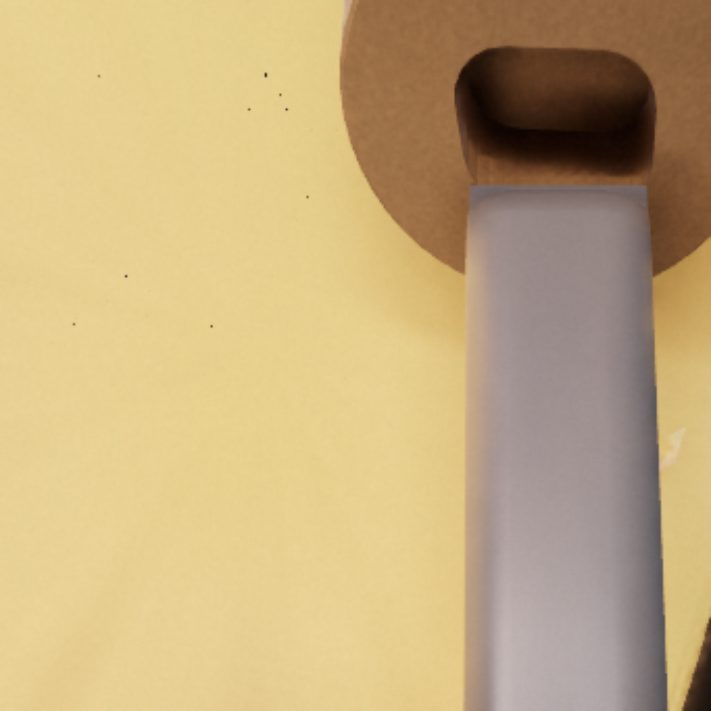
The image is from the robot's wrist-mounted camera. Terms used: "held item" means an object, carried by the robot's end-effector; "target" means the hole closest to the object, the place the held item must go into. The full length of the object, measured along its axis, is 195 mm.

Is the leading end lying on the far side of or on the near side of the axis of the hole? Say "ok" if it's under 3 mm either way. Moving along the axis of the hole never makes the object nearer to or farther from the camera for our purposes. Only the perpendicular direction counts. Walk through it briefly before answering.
Leading end at [558, 184], hole at [557, 134]
Gap along the axis ≈ 0.4 mm
Pushed straight in, it lands at [558, 182]
Its miss has a component of 48.3 px to the far side
Scale that way ≈ 4.75 px/mm
Offset = 48.3 / 4.75 = 10.2 mm
=> Far side
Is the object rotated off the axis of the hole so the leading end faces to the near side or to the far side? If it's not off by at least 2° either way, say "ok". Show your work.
Leading end at [558, 184]
50 mm back along its center line: [562, 406]
If it were straight, that would be at [558, 397]
The difference has a component of 10.0 px to the far side
At about 3.46 px/mm, that's 10.0 / 3.46 = 2.9 mm
Its tail end leans asin(2.9 / 50) = 3° that way, so its leading end points to the near side
=> Near side
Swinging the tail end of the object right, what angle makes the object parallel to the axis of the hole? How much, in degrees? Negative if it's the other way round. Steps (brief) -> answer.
Leading end at [558, 184]
50 mm back along its center line: [562, 406]
If it were straight, that would be at [558, 397]
The difference has a component of 4.2 px right
At about 5.15 px/mm, that's 4.2 / 5.15 = 0.8 mm
Its tail end leans asin(0.8 / 50) = 1° that way, so its leading end points left
=> -1
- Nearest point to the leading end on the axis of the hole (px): [557, 136]
